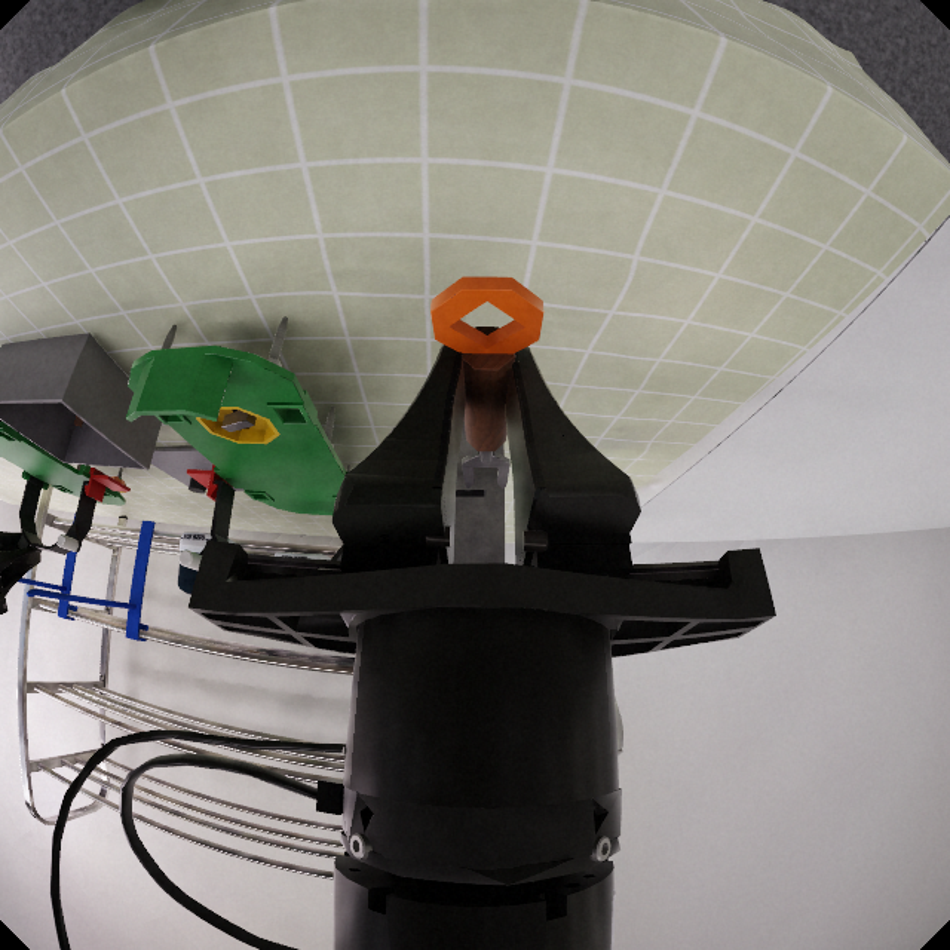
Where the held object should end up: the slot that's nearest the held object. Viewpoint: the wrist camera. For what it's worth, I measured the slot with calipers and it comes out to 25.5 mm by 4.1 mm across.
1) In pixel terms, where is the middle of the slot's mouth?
x=462, y=493

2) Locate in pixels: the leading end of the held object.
x=485, y=486

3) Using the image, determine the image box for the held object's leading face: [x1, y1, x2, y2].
[466, 484, 505, 489]

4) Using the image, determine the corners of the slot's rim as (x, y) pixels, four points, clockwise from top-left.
x=440, y=490, x=484, y=489, x=484, y=496, x=440, y=496

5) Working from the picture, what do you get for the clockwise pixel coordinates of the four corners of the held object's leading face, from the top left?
x=466, y=484, x=505, y=485, x=505, y=489, x=466, y=488

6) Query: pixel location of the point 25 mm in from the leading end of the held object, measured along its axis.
x=485, y=472

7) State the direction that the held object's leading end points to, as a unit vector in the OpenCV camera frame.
[0.02, 0.33, 0.94]

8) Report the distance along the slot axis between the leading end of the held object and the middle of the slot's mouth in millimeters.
Can't tell exactly from this far: roughly 0 to 7 mm. A closer look would help.

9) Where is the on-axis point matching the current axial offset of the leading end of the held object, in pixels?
x=462, y=492

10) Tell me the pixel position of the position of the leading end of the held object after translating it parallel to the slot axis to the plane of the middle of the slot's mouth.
x=485, y=487

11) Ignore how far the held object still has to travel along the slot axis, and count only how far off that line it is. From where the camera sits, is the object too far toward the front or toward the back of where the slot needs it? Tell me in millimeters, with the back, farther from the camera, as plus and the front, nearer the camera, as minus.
+2 mm

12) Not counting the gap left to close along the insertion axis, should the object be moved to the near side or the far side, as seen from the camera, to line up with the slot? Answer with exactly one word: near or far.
near

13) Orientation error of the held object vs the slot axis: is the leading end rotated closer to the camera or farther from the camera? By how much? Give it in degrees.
1° farther

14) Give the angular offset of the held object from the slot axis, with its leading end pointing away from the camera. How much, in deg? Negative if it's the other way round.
1

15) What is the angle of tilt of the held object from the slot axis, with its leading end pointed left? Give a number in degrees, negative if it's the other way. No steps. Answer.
1
